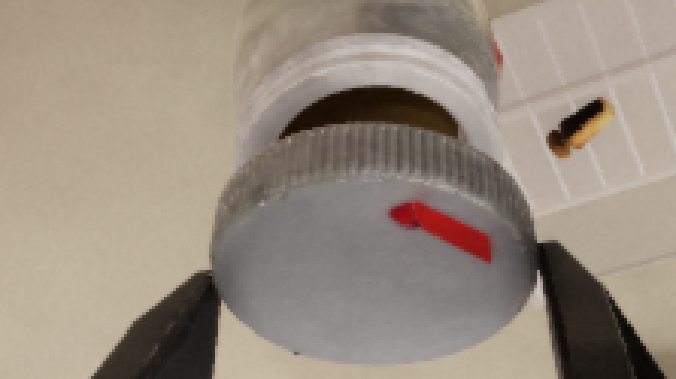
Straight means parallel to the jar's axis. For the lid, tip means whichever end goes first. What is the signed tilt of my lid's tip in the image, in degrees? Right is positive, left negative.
3°

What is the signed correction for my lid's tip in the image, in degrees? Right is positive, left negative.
-3°

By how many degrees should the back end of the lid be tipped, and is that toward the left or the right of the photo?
3°, toward the right.

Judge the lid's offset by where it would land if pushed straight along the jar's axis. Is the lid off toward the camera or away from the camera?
away from the camera

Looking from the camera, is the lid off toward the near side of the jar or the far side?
Far side

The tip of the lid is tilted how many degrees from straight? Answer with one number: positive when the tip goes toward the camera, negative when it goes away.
+5°

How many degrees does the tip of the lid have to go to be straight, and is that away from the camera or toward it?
5°, away from the camera

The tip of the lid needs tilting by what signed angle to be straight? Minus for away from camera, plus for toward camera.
-5°
